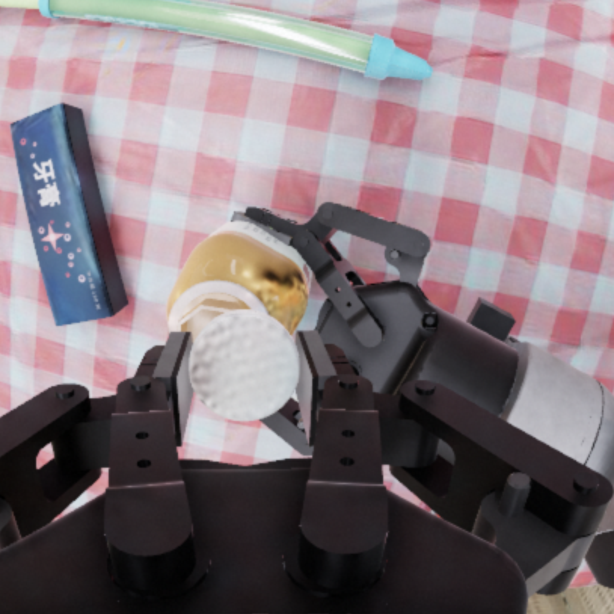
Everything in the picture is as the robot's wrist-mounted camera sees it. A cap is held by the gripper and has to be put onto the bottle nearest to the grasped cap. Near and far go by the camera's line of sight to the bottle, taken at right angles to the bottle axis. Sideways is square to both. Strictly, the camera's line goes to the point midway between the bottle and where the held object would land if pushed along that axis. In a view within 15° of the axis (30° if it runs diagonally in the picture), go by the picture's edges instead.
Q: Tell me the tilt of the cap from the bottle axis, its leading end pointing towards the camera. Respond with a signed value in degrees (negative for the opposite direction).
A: -15.6

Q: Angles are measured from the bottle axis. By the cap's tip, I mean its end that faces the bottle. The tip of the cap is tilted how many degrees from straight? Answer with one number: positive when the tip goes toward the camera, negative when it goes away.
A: -15.6°

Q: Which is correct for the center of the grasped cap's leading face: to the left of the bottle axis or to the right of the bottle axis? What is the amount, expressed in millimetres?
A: Right, 12.7 mm

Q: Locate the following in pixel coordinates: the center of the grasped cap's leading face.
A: (244, 361)

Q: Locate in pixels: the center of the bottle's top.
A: (213, 343)

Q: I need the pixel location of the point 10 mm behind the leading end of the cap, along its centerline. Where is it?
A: (244, 366)

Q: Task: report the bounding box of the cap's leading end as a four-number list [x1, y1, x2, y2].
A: [191, 309, 296, 411]

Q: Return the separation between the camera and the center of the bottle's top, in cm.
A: 17.9 cm

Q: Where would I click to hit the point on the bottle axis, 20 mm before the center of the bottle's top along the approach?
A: (200, 364)

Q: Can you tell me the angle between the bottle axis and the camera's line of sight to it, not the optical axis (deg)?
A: 24.5°

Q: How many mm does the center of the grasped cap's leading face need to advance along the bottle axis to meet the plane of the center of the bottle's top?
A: 14.4 mm

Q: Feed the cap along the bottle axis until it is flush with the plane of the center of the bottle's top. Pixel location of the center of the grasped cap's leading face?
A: (250, 346)

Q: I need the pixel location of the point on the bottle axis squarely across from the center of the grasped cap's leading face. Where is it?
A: (204, 357)
